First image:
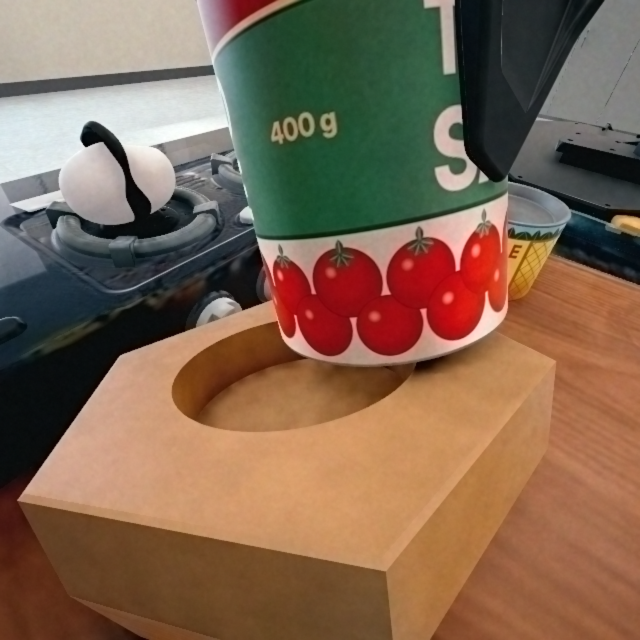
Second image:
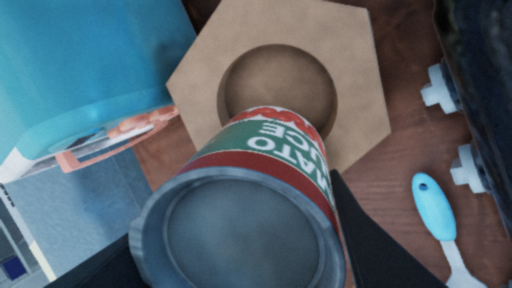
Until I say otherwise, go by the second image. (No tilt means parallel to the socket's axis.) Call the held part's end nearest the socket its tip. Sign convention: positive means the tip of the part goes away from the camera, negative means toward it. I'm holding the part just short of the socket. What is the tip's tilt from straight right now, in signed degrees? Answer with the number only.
4

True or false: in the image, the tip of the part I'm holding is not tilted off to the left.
True

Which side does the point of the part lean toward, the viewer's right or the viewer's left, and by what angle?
The viewer's right, 2°

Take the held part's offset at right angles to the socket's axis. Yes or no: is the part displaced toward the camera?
No

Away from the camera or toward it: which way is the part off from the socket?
away

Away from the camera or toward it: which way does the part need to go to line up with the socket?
toward
